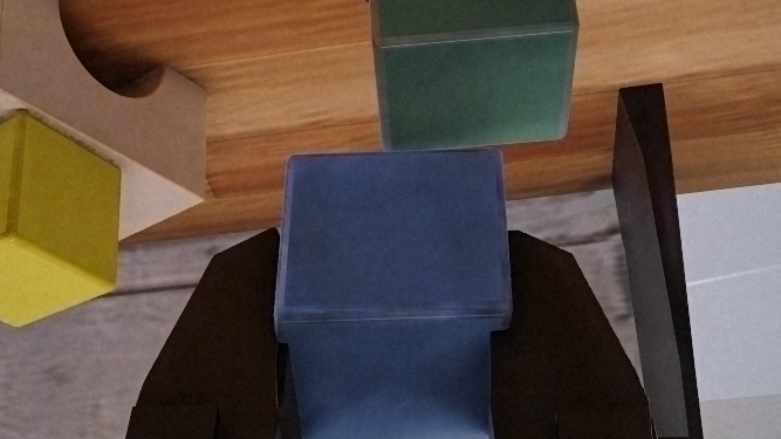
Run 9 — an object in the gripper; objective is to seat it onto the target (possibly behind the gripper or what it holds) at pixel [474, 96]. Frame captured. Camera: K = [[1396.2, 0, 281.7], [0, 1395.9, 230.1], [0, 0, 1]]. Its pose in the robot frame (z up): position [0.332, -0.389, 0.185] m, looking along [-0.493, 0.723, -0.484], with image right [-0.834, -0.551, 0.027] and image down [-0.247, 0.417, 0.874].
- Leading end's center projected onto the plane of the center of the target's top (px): (383, 105)
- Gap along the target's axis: 20 mm
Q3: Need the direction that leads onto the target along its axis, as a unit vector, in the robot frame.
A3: [0.00, 0.00, -1.00]
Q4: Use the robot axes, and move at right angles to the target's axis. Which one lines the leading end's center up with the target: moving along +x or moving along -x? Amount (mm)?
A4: 10 mm -x
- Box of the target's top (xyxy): [372, 28, 583, 156]
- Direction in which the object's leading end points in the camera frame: [0.00, -0.73, 0.68]
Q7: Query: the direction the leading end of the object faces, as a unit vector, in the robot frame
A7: [-0.15, 0.19, -0.97]
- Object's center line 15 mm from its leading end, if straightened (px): (399, 315)
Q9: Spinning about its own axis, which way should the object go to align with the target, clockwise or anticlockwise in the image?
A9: It should go anticlockwise.
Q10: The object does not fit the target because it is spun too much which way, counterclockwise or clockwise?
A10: clockwise
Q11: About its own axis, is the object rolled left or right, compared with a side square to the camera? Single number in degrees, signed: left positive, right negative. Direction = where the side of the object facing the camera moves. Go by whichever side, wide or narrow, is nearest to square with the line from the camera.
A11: -4
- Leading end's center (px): (392, 220)
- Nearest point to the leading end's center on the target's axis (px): (487, 211)
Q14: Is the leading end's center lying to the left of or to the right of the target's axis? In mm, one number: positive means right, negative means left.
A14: -13
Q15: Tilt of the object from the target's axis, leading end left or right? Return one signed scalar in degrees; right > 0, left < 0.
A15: -1
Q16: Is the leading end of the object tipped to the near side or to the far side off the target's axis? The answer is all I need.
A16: Far side
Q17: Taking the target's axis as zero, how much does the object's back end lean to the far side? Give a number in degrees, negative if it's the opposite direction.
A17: -14
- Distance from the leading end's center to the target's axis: 13 mm
